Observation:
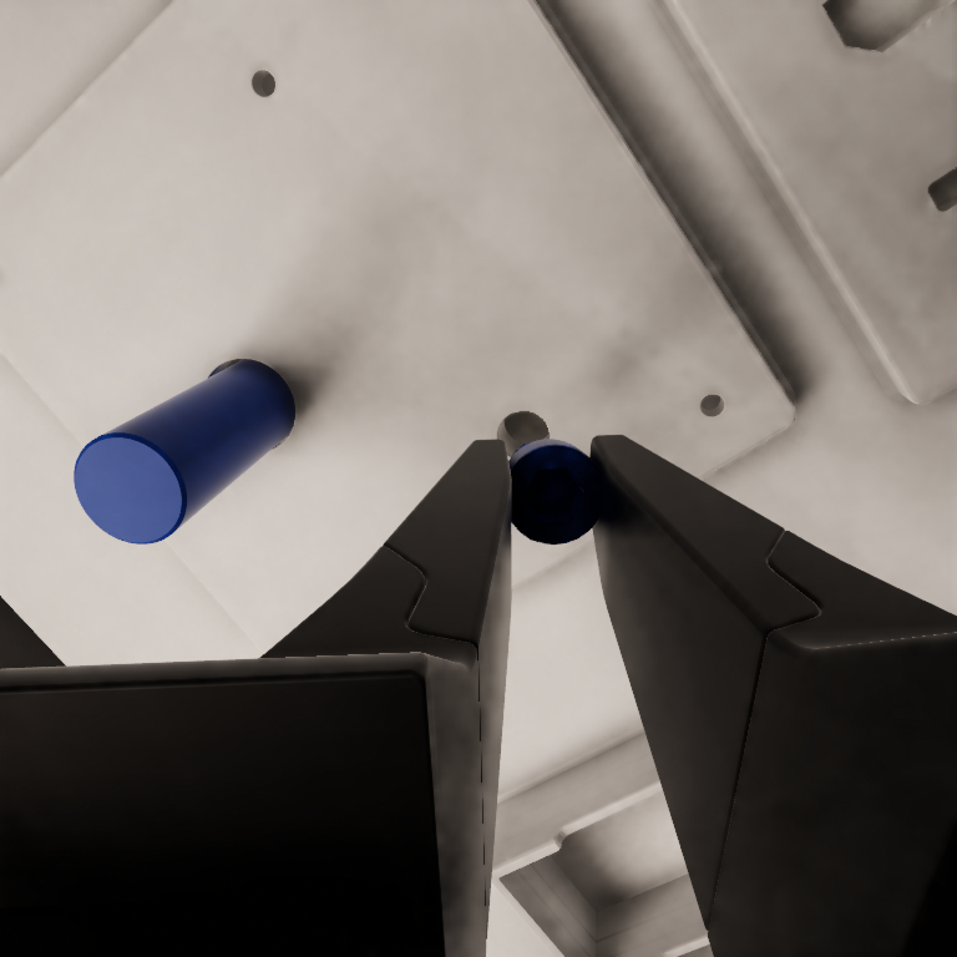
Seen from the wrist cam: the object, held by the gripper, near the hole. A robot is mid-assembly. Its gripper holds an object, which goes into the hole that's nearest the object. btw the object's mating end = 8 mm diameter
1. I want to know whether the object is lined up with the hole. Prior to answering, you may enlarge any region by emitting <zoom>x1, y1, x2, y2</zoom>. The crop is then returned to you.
<zoom>440, 380, 650, 590</zoom>
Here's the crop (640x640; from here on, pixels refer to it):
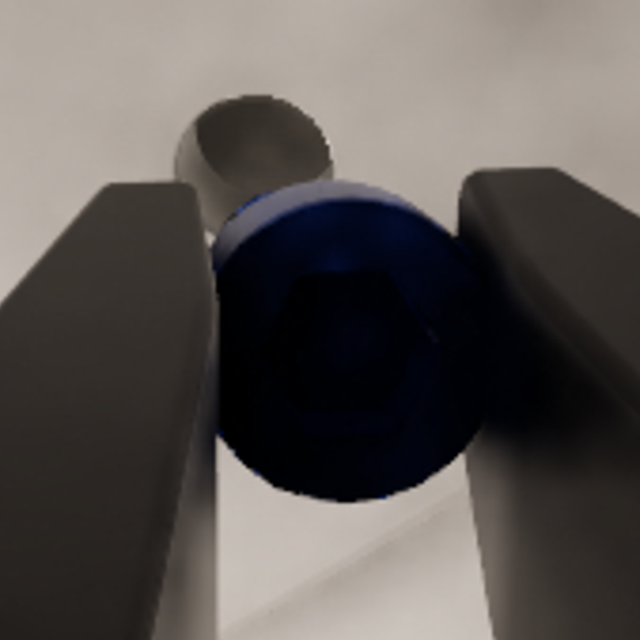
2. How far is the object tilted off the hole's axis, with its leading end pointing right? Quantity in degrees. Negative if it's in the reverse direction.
-6
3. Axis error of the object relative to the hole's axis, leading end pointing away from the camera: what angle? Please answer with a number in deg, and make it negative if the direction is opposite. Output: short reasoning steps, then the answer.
Leading end at (287, 266)
20 mm back along its center line: (328, 323)
If it were straight, that would be at (252, 420)
The difference has a component of 106.3 px toward the camera
At about 21.22 px/mm, that's 106.3 / 21.22 = 5.0 mm
Its tail end leans asin(5.0 / 20) = 14° that way, so its leading end points away from the camera
Answer: 14
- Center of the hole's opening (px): (254, 172)
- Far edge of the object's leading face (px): (269, 343)
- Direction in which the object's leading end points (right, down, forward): [-0.02, -0.14, 0.99]
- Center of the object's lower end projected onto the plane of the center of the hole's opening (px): (307, 180)
